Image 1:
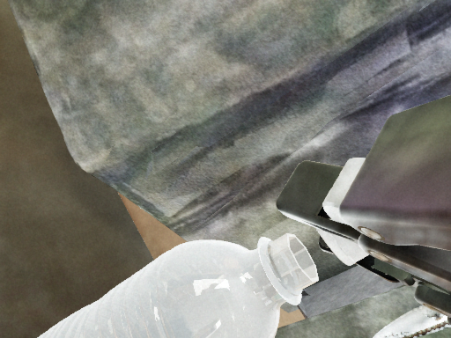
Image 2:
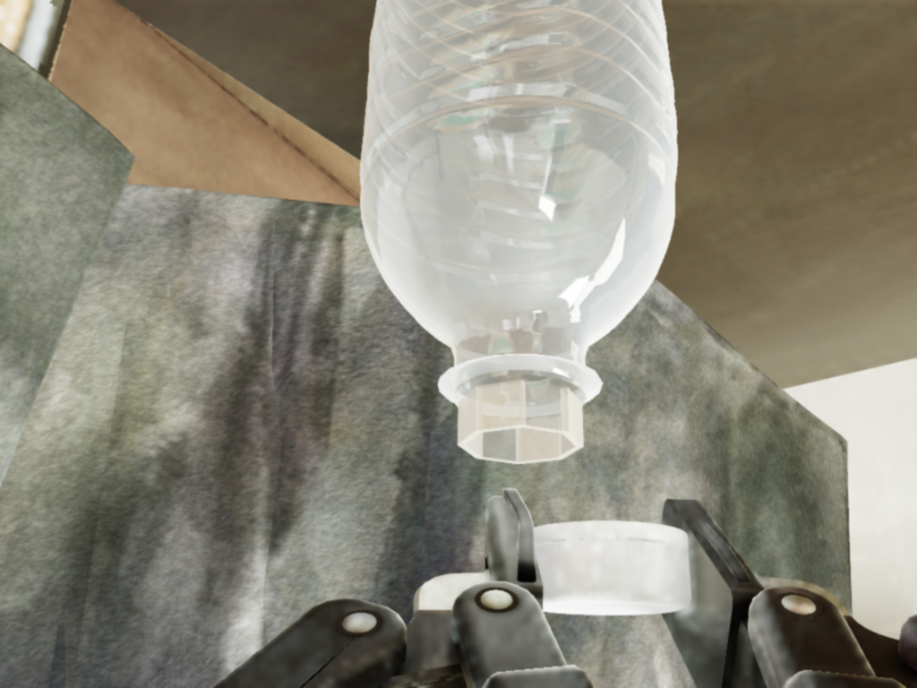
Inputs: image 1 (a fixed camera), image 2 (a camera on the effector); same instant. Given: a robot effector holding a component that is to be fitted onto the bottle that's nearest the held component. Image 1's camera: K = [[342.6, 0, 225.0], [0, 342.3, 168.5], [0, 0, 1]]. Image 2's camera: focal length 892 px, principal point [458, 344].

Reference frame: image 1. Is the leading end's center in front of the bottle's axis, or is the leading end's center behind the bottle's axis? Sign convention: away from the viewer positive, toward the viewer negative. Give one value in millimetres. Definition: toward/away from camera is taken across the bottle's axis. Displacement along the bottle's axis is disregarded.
-13.9

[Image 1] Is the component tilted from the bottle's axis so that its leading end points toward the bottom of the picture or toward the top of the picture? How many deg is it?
Down, 3 deg

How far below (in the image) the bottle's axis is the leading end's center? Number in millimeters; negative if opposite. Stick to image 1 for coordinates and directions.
-3.9

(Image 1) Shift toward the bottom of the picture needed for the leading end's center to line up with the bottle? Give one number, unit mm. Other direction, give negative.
3.9

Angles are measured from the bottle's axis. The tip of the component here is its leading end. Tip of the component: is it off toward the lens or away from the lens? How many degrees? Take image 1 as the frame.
Toward the lens, 2°

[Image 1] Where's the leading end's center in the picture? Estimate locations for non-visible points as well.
[326, 231]

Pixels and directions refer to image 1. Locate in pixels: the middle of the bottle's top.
[302, 256]

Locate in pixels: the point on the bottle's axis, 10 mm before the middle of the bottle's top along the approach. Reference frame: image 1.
[322, 245]

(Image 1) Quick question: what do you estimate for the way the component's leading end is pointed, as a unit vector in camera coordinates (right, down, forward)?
[-0.75, 0.59, 0.30]

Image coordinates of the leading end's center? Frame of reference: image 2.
[602, 535]

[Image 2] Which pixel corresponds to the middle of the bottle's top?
[520, 445]

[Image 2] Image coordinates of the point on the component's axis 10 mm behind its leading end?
[604, 595]

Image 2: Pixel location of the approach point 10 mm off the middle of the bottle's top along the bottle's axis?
[521, 498]

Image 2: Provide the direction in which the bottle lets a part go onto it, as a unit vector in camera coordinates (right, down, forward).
[0.02, -0.91, 0.42]

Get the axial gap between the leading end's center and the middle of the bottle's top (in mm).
17.4 mm

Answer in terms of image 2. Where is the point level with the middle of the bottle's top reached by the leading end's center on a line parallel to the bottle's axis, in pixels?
[597, 439]

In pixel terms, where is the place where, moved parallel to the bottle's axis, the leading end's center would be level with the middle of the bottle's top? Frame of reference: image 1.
[288, 253]

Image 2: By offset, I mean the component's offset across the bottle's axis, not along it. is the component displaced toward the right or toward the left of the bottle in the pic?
toward the right

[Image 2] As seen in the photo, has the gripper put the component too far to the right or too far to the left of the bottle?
It has put it too far to the right.
